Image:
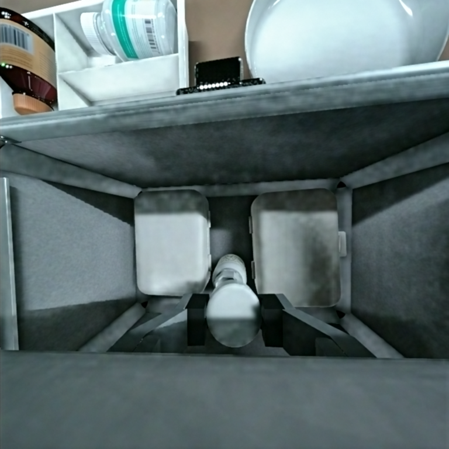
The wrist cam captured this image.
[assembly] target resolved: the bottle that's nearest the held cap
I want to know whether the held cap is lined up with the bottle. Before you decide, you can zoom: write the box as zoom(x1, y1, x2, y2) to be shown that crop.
zoom(200, 260, 300, 360)
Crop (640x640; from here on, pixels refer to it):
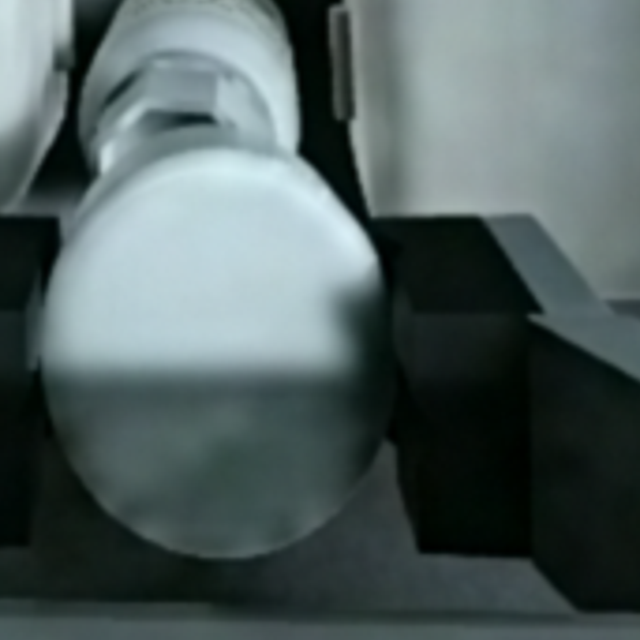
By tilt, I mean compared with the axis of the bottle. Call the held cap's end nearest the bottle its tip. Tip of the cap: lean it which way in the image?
Right
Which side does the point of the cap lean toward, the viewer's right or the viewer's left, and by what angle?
The viewer's left, 4°
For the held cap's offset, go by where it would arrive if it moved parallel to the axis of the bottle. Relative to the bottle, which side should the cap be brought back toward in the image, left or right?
Left
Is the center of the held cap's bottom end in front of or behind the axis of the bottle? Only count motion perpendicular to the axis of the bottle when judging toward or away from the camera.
in front
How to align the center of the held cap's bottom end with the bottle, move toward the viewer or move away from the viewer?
away
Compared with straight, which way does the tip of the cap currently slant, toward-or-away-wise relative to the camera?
Away from the camera
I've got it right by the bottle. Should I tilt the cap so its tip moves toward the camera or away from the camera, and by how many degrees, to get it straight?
Tip toward the camera, 16°
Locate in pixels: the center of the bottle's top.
[176, 187]
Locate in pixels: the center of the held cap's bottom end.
[210, 287]
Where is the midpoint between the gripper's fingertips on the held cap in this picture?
[213, 281]
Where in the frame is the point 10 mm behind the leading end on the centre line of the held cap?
[216, 327]
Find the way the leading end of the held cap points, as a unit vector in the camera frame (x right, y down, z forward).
[0.01, 0.24, 0.97]
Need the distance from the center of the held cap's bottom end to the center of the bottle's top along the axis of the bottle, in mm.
25.9 mm
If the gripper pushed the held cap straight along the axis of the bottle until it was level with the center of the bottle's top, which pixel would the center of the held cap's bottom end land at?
[219, 159]
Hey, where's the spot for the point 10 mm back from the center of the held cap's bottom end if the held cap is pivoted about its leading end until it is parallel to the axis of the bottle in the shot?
[205, 360]
